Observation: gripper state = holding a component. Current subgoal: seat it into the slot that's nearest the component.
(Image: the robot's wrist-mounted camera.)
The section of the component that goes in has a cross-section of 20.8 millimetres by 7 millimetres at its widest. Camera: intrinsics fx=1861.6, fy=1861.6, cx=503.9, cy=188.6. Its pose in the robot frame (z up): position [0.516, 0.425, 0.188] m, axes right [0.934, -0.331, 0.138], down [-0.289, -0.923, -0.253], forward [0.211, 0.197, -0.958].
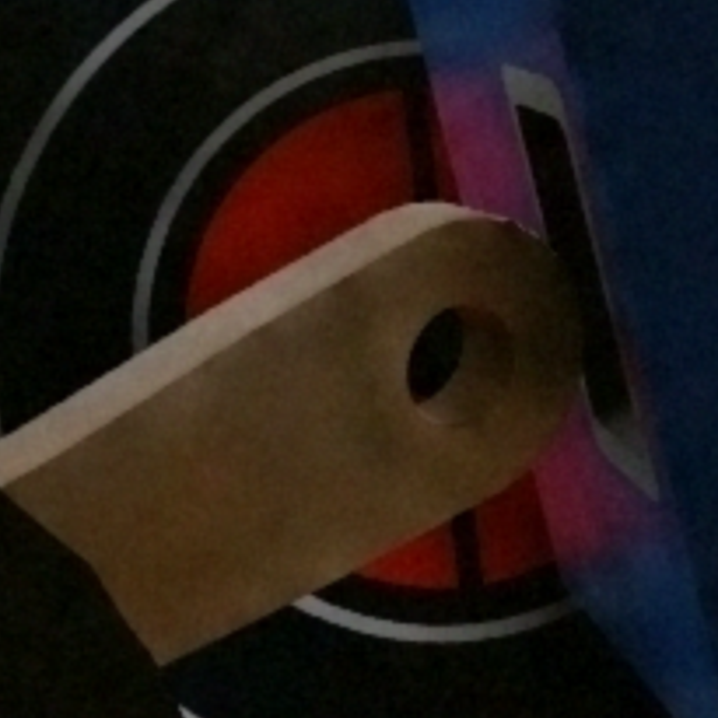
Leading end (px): (554, 291)
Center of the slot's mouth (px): (578, 279)
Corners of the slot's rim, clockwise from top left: (513, 101), (561, 120), (646, 464), (594, 418)
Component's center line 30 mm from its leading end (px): (198, 486)
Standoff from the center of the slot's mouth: 2.7 mm
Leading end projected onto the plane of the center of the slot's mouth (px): (587, 280)
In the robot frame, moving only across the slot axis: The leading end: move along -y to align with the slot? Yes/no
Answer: No
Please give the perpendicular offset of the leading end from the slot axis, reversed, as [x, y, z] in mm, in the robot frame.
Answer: [0.0, 0.7, -2.5]
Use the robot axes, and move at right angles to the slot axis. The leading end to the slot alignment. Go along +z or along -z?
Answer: -z
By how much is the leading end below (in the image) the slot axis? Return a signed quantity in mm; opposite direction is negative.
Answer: +0.3
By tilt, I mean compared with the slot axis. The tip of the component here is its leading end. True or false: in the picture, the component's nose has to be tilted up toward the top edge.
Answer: False
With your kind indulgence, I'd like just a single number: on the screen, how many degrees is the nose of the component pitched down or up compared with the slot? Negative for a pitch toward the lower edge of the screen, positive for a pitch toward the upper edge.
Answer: +9°
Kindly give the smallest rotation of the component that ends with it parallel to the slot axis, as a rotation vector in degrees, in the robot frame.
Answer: [0, -15, -12]
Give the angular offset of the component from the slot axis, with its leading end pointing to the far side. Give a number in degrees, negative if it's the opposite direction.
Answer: +16
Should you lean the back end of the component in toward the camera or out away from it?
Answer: away
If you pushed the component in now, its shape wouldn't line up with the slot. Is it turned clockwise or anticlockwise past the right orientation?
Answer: It's turned clockwise past it.
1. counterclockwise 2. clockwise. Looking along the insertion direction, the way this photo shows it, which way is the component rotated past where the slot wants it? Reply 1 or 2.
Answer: 2
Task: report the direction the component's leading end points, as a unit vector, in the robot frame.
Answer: [0.95, 0.20, -0.25]
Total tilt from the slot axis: 19 degrees
